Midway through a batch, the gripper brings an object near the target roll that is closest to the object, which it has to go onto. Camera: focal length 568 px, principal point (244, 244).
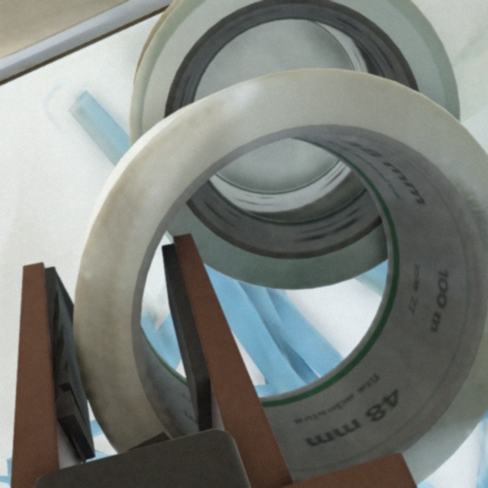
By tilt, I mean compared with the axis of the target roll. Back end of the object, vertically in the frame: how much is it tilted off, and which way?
6°, up
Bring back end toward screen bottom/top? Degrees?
Toward screen bottom, 6°
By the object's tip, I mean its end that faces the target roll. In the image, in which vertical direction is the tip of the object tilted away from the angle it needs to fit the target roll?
Down
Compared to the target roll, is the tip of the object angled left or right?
Left.
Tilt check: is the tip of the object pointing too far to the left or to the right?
left
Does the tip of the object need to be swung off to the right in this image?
Yes.
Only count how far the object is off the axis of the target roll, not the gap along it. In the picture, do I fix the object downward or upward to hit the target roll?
Fix it upward in the picture.
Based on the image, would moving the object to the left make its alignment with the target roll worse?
Yes
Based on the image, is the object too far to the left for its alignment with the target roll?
Yes
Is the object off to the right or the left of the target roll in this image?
The left
